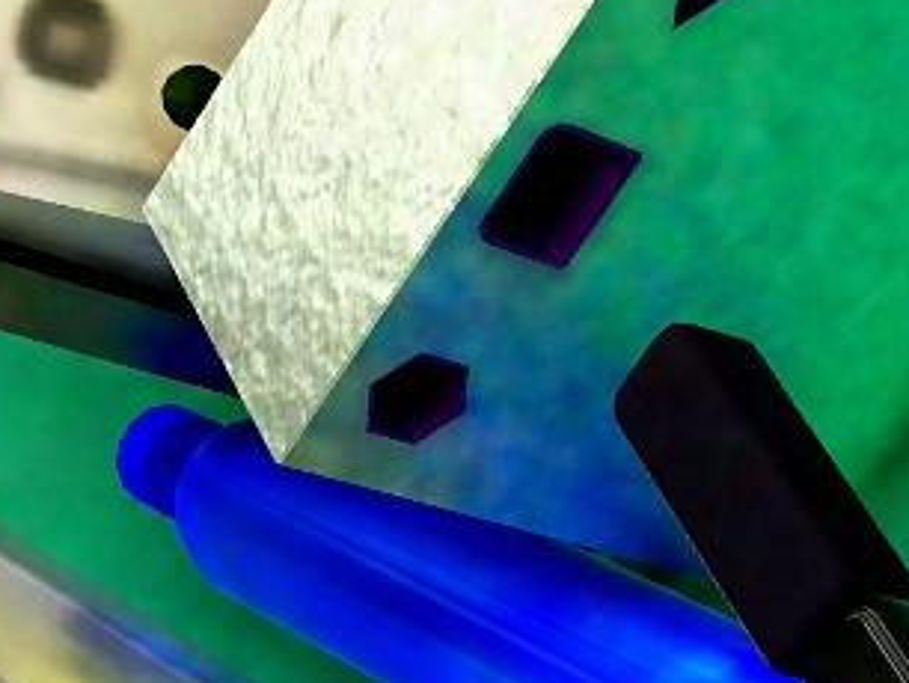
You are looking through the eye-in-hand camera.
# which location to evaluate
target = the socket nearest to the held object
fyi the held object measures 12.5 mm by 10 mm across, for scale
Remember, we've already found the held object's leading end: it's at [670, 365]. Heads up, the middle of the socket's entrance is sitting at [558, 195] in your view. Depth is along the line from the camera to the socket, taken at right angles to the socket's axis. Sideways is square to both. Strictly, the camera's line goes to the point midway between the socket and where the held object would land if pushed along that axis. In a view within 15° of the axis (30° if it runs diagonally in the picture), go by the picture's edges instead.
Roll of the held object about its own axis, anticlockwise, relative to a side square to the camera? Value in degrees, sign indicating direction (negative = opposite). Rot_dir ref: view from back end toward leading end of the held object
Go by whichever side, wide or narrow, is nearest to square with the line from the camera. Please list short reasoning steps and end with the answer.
Across its leading end, its midline runs from [637, 410] to [704, 319]
Square to the camera, that would run from [619, 398] to [721, 332]
So it's rolled about 30° anticlockwise
Final answer: 30
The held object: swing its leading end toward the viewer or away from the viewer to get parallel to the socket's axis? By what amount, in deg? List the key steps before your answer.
If it were straight, the held object would be seen about 47° from end-on
It's seen about 49° from end-on
Its back end leans 49 - 47 = 2° away from the viewer, so its leading end points toward the viewer
Final answer: away, 2°
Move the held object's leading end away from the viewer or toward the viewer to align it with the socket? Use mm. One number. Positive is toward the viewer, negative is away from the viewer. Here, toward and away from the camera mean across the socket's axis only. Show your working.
Leading end at [670, 365], socket at [558, 195]
Gap along the axis ≈ 30.4 mm
Pushed straight in, it lands at [545, 184]
Its miss has a component of 16.4 px toward the viewer
Scale that way ≈ 7.34 px/mm
Offset = 16.4 / 7.34 = 2.2 mm
Final answer: -2.2
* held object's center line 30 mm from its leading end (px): [811, 581]
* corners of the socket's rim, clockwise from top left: [553, 124], [636, 158], [563, 263], [478, 233]
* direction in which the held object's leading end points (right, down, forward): [-0.44, -0.67, 0.59]
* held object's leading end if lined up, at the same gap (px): [682, 376]
